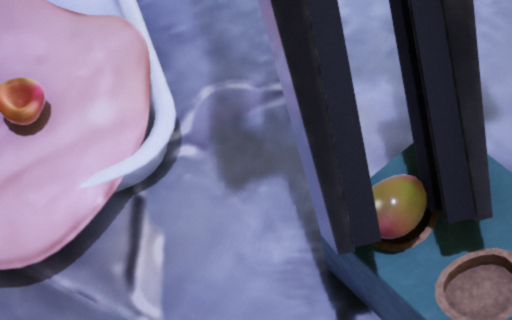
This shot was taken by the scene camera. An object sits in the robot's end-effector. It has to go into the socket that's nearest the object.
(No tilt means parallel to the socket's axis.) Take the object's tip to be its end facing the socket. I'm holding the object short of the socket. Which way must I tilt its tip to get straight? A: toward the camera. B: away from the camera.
A

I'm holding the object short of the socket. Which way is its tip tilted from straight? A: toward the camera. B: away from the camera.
B

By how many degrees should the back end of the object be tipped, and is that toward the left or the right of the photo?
8°, toward the right.

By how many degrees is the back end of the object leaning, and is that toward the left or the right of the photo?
8°, toward the left.

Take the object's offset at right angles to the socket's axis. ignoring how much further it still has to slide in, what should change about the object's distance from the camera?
make it farther

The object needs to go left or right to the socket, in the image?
Right
